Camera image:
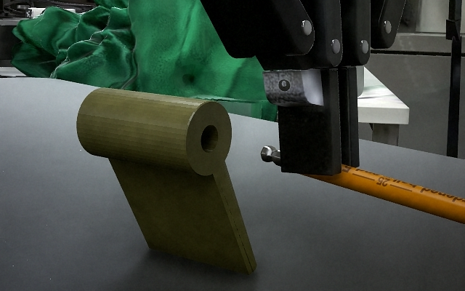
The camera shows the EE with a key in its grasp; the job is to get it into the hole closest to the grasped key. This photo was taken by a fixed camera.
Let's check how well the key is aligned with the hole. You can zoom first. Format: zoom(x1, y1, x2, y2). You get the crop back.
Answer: zoom(170, 90, 290, 210)
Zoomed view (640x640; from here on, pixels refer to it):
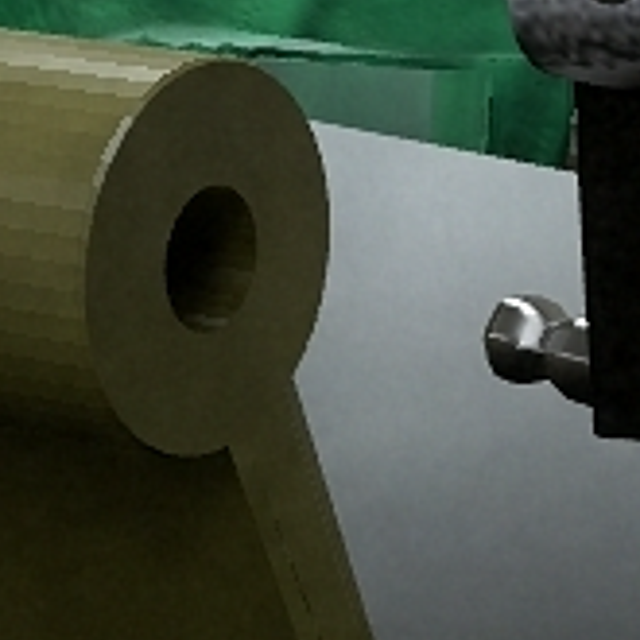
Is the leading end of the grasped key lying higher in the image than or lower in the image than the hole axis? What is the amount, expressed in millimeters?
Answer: Lower, 2 mm
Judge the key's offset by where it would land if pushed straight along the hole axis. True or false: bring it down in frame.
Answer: False
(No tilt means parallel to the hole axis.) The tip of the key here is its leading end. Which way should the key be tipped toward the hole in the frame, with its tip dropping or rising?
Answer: dropping
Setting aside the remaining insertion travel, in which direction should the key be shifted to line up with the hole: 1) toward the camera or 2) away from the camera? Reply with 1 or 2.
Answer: 1
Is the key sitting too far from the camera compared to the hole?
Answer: Yes
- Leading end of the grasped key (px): [501, 332]
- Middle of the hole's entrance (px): [211, 259]
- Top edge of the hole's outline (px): [223, 184]
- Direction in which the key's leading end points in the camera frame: [-0.79, -0.23, 0.57]
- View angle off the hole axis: 53°
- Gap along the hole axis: 24 mm
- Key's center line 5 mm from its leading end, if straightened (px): [561, 341]
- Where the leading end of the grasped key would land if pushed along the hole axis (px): [230, 288]
